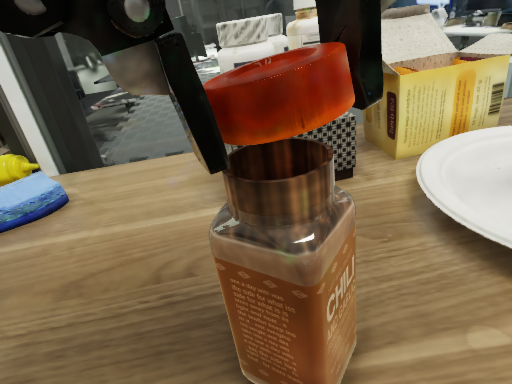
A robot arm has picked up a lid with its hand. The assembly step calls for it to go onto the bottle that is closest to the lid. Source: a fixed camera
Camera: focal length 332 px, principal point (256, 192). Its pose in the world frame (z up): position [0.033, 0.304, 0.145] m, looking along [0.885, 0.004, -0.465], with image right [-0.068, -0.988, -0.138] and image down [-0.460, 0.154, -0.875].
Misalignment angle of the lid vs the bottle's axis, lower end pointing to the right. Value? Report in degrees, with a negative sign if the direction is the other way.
8

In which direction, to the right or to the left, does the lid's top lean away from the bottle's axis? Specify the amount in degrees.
8° left

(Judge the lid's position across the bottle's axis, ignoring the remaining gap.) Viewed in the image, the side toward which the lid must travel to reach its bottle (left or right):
Left

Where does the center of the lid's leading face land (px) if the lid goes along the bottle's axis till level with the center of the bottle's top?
(287, 152)

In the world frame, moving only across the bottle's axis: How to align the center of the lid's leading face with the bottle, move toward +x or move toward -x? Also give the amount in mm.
2.3 mm -x

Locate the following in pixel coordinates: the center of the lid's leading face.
(283, 115)

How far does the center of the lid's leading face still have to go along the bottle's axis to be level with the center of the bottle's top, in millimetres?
12.6 mm

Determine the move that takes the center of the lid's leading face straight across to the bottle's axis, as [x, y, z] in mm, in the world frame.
[-2.3, 4.1, 0.0]

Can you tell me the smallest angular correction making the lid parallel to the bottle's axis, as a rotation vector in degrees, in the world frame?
[8, -1, 0]

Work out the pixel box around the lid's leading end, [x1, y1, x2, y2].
[217, 91, 355, 145]

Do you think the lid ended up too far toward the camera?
No

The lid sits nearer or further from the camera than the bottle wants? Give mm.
Further, 2.7 mm.

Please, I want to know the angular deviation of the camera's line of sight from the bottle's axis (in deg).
68

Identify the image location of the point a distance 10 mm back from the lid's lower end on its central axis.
(275, 84)

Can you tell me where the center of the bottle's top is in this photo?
(275, 156)

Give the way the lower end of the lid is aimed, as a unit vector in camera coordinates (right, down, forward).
[0.28, 0.85, 0.45]

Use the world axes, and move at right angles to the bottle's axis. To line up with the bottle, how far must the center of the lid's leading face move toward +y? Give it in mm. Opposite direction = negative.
4.1

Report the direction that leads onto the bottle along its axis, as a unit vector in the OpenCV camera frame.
[0.14, 0.87, 0.46]

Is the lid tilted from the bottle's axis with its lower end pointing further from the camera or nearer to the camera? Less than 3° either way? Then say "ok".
ok

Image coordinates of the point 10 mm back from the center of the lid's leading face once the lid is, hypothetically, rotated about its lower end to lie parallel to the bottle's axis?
(280, 83)
